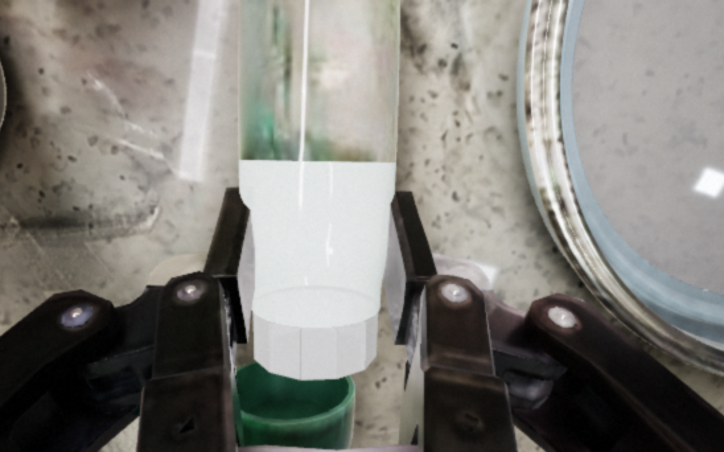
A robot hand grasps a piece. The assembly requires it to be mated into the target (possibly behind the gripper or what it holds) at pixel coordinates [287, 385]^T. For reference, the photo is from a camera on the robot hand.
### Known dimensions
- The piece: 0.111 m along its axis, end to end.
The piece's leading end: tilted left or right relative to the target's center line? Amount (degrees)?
Right, 0.5°
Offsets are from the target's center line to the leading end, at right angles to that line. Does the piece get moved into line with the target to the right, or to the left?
left
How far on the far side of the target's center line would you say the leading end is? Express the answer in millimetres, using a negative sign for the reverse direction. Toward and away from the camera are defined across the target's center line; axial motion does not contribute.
-2.1
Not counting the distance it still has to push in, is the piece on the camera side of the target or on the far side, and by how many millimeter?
On the camera side, 2.1 mm.
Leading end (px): (315, 350)
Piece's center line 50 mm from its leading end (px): (316, 180)
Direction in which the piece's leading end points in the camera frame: [-0.01, 0.97, 0.24]
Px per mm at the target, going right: 3.3
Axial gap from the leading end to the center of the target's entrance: 12.4 mm
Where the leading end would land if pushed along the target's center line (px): (314, 388)
